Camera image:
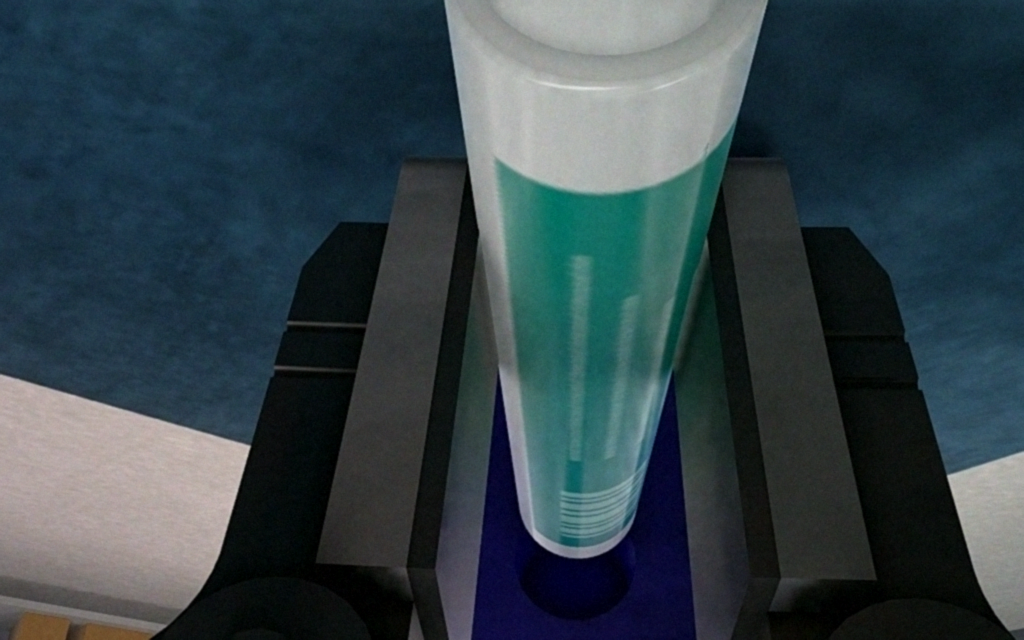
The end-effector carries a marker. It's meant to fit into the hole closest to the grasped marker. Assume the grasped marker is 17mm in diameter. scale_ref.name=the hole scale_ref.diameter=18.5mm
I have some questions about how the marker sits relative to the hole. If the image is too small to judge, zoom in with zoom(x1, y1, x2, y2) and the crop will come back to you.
zoom(370, 90, 920, 640)
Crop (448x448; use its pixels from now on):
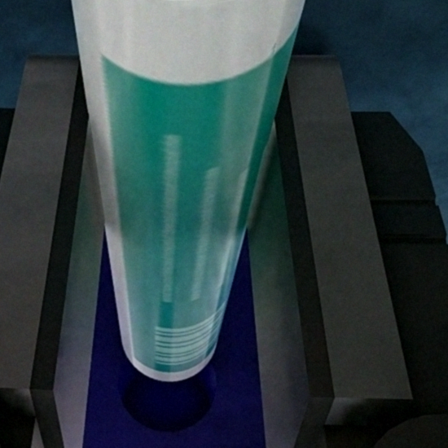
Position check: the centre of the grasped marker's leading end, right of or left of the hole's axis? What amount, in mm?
0.2 mm right
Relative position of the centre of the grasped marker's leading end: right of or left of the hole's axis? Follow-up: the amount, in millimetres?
0.2 mm right
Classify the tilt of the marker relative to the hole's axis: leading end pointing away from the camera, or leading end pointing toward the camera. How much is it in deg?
5° away
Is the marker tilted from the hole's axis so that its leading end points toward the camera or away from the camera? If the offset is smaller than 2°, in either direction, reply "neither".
Away
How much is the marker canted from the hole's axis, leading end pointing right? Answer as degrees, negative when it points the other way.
0
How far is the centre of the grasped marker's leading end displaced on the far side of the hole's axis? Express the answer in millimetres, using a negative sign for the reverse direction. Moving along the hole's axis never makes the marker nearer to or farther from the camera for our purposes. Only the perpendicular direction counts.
4.9
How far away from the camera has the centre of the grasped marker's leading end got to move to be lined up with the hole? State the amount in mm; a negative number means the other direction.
-4.9
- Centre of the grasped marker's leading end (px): (169, 334)
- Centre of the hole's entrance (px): (166, 381)
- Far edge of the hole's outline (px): (167, 334)
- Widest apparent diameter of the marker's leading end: 96 px
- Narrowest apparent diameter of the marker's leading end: 93 px
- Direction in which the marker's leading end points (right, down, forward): [0.05, 0.43, 0.90]
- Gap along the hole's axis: 12.1 mm
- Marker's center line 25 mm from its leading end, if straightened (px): (170, 276)
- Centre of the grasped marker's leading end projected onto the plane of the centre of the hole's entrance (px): (168, 356)
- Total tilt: 5°
